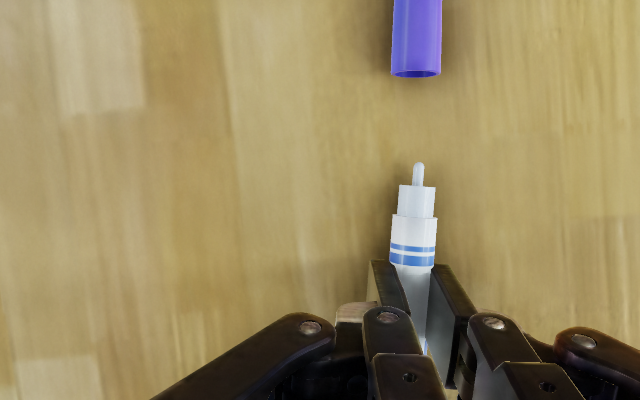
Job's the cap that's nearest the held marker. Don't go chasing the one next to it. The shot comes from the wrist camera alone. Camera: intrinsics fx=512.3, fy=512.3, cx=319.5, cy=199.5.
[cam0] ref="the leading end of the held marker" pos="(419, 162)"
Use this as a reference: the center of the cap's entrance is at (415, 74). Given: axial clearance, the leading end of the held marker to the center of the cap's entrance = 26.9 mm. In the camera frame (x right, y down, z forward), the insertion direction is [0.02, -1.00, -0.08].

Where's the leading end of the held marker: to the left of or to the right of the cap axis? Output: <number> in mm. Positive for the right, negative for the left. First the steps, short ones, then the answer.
Leading end at (419, 162), cap at (415, 74)
Gap along the axis ≈ 26.9 mm
Pushed straight in, it lands at (422, 75)
Its miss has a component of 7.1 px to the right
Scale that way ≈ 3.28 px/mm
Offset = 7.1 / 3.28 = 2.2 mm
So: +2.2
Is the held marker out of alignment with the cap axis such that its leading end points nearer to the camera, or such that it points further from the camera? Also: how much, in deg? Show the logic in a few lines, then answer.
Leading end at (419, 162)
30 mm back along its center line: (411, 255)
If it were straight, that would be at (416, 255)
The difference has a component of 0.7 px nearer to the camera
At about 0.57 px/mm, that's 0.7 / 0.57 = 1.2 mm
Its tail end leans asin(1.2 / 30) = 2° that way, so its leading end points further from the camera
So: 2° further
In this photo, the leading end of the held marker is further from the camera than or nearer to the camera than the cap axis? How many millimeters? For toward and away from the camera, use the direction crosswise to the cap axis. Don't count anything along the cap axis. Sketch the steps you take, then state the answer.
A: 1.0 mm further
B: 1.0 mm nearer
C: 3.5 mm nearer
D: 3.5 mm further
Leading end at (419, 162), cap at (415, 74)
Gap along the axis ≈ 26.9 mm
Pushed straight in, it lands at (422, 75)
Its miss has a component of 1.8 px further from the camera
Scale that way ≈ 0.52 px/mm
Offset = 1.8 / 0.52 = 3.5 mm
So: D
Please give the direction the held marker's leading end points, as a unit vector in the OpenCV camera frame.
[0.07, -1.00, -0.05]
